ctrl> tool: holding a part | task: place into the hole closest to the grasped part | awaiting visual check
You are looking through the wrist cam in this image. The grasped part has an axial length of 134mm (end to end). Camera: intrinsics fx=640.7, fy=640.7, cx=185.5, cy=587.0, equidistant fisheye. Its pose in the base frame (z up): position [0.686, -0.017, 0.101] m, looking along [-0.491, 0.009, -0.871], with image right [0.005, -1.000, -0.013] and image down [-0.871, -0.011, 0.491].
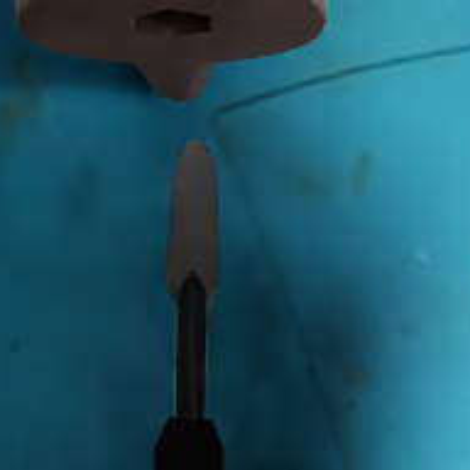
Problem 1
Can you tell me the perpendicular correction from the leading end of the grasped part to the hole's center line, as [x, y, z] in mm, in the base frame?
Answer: [0.0, 2.3, 0.5]
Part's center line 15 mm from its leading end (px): (192, 283)

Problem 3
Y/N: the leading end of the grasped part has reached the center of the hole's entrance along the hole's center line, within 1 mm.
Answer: No
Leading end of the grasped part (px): (195, 139)
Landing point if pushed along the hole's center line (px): (195, 25)

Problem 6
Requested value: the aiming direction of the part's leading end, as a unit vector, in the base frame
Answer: [0.98, -0.01, -0.18]
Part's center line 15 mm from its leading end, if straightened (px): (194, 285)

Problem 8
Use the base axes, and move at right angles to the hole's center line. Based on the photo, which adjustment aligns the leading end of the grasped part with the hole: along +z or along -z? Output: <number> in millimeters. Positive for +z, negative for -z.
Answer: 0.5
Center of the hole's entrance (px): (171, 24)

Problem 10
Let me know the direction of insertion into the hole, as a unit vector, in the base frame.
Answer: [1.00, 0.00, 0.00]
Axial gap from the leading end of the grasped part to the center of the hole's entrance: 12.6 mm

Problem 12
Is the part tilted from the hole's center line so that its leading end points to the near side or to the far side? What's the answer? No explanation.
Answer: Far side

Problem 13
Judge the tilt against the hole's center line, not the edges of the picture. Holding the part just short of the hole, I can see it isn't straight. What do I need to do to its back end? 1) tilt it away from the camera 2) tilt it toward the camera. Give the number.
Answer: 1
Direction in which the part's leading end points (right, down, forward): [0.02, -0.95, -0.32]

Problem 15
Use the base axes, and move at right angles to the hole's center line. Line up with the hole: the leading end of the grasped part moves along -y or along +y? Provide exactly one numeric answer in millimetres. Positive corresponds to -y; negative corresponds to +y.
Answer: -2.3
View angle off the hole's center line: 69.0°
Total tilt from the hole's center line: 10.6°
